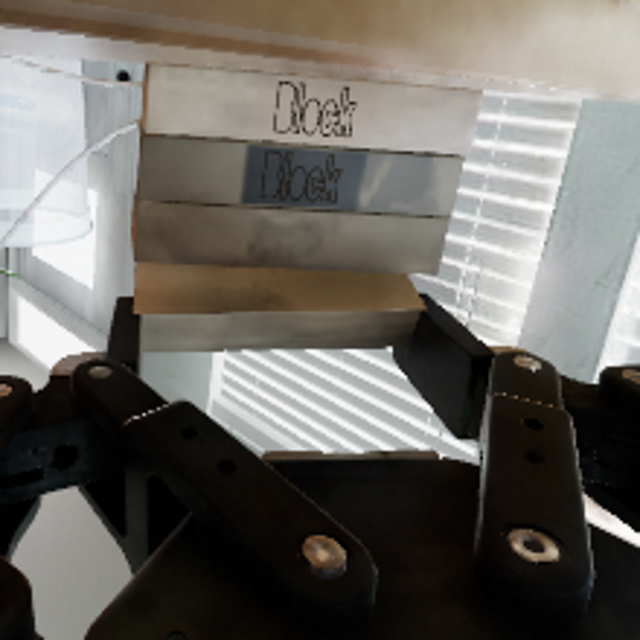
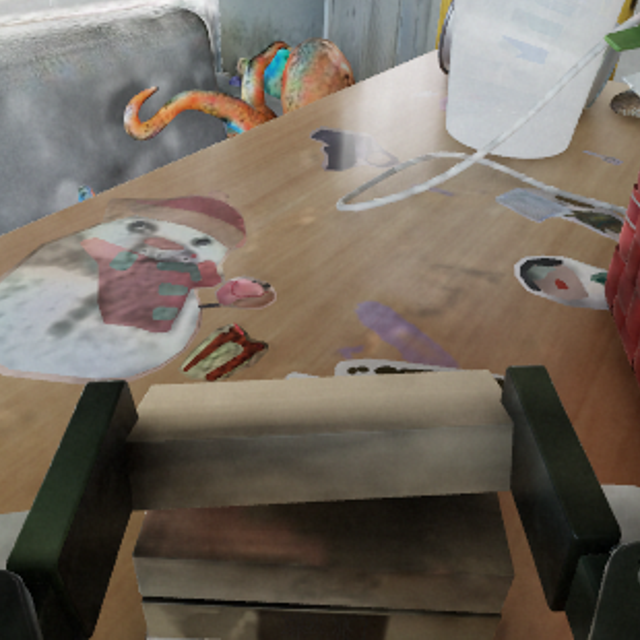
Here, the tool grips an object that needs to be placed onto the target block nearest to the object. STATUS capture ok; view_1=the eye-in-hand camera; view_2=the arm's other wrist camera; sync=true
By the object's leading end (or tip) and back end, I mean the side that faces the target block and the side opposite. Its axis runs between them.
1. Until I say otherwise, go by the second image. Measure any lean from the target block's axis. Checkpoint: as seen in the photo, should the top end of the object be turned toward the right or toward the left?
right
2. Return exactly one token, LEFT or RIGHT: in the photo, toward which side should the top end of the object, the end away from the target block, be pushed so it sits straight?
RIGHT
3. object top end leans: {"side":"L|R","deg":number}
{"side":"L","deg":6}
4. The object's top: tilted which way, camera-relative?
Away from the camera.
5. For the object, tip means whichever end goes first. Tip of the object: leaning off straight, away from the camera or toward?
Toward
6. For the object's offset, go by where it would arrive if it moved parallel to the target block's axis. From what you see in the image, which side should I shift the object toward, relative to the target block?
The right
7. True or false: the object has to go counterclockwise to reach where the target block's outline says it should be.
False.
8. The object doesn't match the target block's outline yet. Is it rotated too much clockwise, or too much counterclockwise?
It's rotated too much counterclockwise.
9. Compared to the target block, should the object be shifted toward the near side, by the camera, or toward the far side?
Toward the near side, 4 mm.
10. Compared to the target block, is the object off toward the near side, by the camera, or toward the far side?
Toward the far side, 4 mm.
